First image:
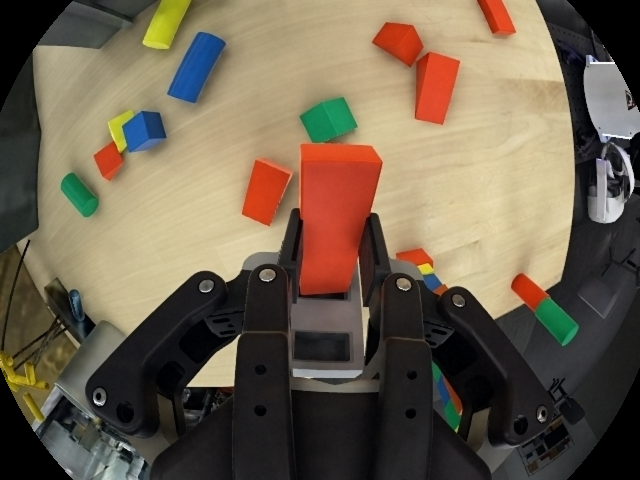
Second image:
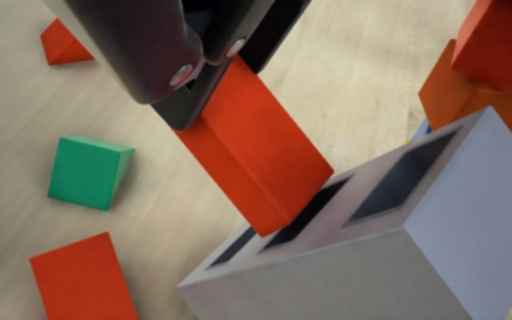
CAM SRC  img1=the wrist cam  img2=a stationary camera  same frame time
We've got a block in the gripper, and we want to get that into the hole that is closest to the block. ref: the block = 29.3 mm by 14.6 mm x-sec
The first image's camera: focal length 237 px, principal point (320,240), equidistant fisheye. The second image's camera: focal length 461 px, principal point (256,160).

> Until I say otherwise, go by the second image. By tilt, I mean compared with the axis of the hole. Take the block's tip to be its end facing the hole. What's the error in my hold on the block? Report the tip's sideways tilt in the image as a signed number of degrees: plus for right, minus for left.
2°

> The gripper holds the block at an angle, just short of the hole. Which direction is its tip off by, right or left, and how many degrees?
Right, 2 degrees
